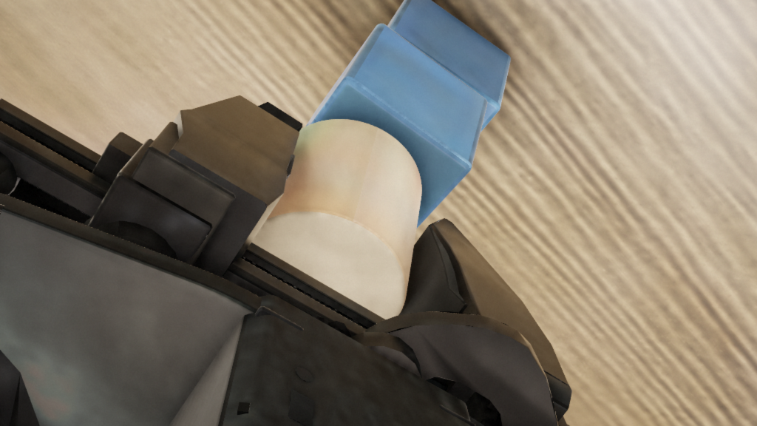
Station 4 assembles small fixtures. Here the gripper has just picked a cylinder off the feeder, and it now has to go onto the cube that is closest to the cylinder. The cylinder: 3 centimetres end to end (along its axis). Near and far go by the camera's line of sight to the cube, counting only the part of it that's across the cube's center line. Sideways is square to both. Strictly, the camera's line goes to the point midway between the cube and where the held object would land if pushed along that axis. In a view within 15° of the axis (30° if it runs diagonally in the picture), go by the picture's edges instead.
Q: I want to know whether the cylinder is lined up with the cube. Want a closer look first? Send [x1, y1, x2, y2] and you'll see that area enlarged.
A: [190, 0, 580, 390]
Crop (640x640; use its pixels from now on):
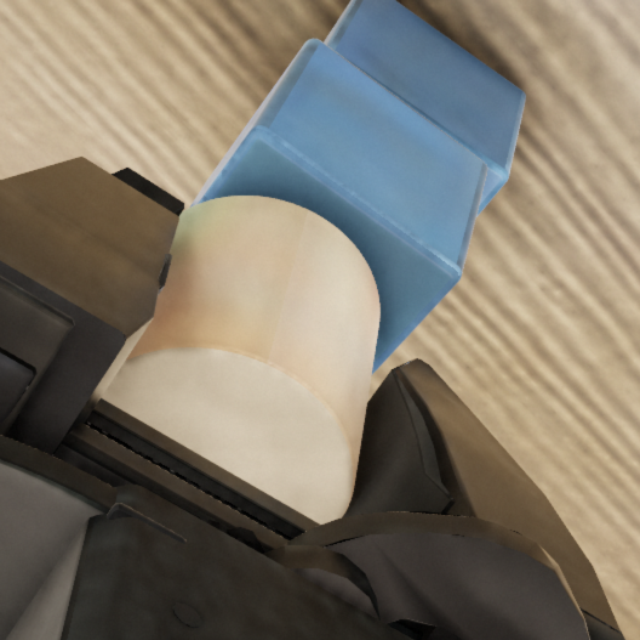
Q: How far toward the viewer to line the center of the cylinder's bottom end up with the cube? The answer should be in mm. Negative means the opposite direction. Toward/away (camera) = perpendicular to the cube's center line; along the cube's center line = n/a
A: 2.4
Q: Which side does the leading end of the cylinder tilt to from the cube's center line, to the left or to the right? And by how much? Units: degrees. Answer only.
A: Left, 5°
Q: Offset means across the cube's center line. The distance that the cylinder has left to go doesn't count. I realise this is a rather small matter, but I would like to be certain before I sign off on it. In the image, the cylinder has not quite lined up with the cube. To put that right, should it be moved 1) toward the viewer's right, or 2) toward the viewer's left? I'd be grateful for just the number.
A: 1
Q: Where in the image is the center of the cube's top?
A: (293, 285)
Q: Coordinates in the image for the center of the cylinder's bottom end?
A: (257, 302)
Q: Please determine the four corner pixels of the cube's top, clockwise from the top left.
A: (255, 122), (467, 277), (327, 427), (132, 292)
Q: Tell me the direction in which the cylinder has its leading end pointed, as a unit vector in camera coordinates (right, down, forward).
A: [0.13, -0.57, 0.81]
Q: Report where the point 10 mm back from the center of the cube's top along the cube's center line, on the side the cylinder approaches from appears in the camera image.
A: (273, 330)
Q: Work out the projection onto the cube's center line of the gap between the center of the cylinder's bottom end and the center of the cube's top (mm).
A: 3.0 mm
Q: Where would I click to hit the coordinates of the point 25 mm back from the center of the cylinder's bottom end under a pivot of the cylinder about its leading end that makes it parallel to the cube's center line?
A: (196, 428)
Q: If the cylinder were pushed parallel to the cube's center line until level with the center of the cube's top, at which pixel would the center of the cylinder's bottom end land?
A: (264, 289)
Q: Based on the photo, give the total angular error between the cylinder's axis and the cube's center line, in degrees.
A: 5°
